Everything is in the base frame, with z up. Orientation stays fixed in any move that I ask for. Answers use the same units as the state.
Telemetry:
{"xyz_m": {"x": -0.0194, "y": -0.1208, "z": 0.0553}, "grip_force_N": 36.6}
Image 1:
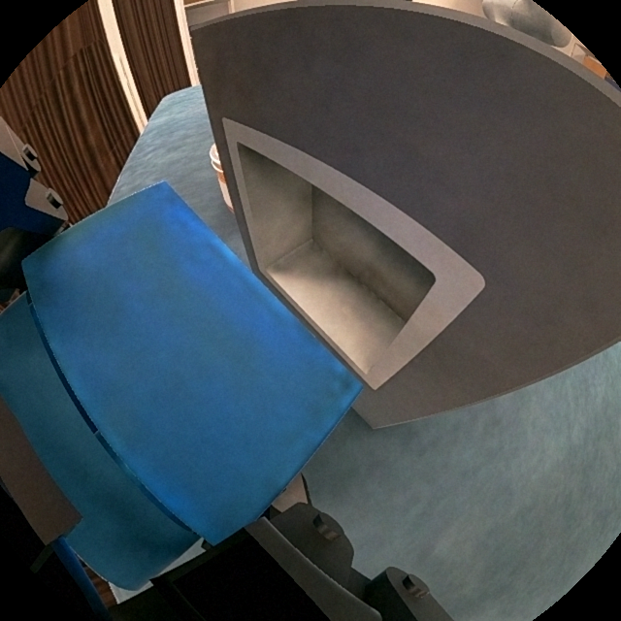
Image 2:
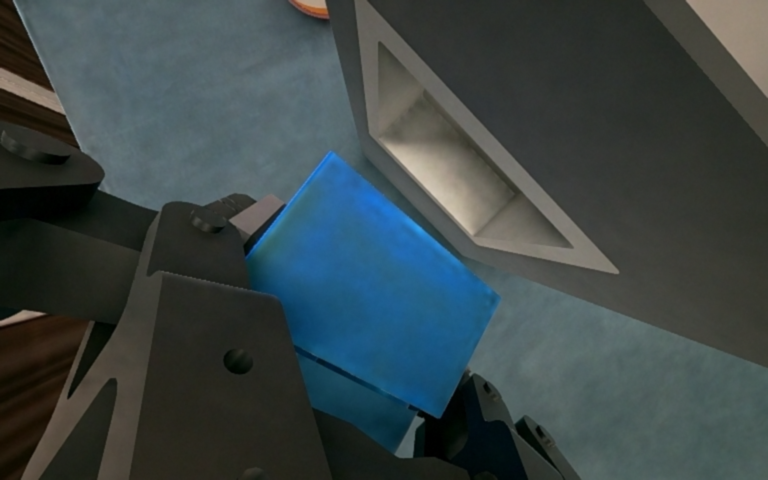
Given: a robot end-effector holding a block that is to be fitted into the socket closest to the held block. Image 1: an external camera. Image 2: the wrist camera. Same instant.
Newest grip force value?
36.6 N
